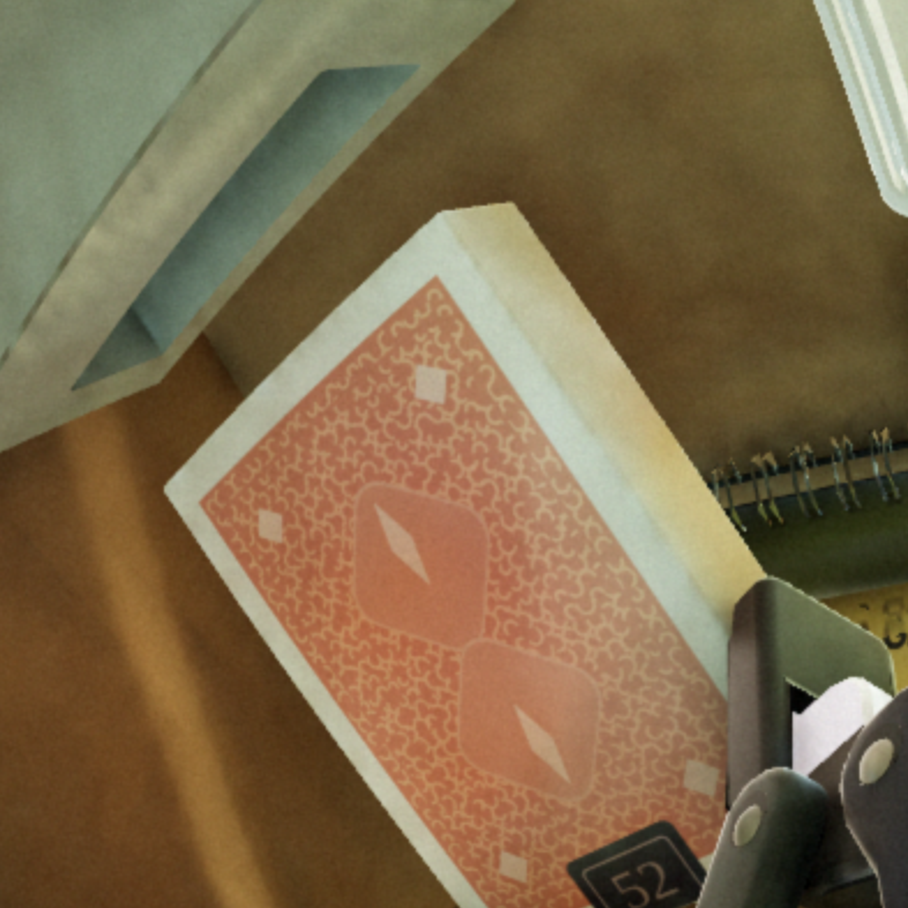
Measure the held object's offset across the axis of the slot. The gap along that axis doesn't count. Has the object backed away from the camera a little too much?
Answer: Yes
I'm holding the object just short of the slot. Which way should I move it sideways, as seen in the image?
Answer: Left.
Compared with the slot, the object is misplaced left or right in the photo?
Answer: Right
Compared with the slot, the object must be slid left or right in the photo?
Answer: Left
